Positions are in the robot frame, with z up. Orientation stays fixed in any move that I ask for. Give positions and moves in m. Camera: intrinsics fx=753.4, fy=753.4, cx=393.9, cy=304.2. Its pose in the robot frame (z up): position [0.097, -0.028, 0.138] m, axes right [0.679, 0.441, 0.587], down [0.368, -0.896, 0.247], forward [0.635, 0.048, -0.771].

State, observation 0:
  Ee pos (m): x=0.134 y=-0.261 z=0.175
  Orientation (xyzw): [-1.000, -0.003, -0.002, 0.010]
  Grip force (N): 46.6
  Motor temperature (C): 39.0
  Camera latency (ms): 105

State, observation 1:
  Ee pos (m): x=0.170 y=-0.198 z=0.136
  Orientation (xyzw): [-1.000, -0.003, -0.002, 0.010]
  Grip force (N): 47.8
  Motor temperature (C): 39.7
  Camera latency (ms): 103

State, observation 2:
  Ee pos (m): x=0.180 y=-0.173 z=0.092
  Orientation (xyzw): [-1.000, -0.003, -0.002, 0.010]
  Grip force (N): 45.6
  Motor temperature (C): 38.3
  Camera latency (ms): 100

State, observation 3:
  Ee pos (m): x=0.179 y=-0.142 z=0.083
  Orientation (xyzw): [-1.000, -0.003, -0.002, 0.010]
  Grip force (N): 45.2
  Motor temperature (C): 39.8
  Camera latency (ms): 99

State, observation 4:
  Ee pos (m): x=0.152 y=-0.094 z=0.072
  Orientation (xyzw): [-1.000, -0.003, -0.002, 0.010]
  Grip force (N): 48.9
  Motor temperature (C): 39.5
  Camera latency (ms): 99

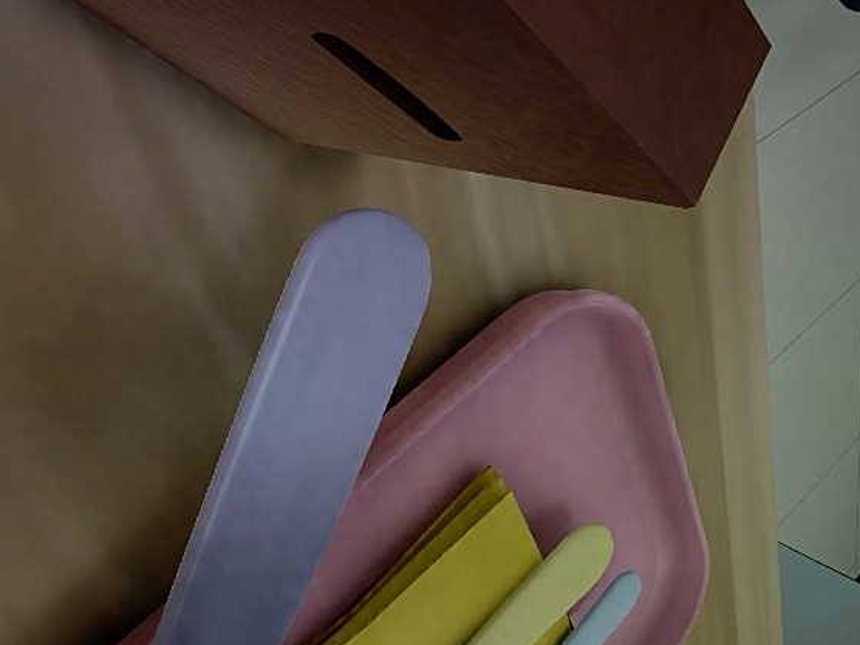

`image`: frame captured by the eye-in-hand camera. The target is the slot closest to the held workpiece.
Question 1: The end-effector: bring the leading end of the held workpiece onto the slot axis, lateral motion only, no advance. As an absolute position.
x=0.147 y=-0.094 z=0.067
